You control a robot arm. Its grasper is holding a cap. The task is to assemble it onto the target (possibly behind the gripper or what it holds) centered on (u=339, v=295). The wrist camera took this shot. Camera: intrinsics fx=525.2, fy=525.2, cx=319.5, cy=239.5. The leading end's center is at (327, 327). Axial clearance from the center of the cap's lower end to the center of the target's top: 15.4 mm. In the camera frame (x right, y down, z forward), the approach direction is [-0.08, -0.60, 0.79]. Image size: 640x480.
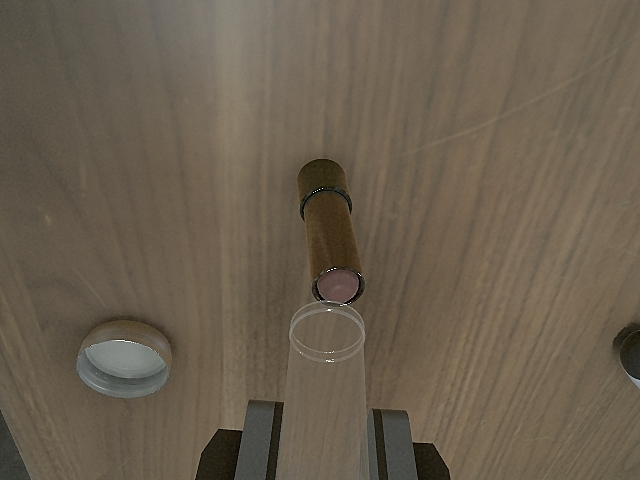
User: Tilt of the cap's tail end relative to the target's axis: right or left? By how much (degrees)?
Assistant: 6° left
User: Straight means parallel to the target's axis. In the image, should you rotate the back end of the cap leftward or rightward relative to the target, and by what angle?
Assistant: Rightward, 6°
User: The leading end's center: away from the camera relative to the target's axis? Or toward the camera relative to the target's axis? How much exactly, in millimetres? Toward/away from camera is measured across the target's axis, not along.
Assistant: 4.8 mm toward
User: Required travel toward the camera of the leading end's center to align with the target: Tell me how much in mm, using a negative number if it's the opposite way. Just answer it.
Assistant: -4.8
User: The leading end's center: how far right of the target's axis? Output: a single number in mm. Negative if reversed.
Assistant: -4.3
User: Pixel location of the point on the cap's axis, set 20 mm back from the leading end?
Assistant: (325, 395)
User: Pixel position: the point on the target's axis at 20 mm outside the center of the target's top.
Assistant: (348, 352)
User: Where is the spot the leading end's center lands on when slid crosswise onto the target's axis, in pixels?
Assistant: (346, 338)
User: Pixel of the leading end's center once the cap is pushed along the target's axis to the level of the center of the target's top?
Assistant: (322, 285)
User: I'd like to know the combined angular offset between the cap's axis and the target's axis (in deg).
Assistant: 6
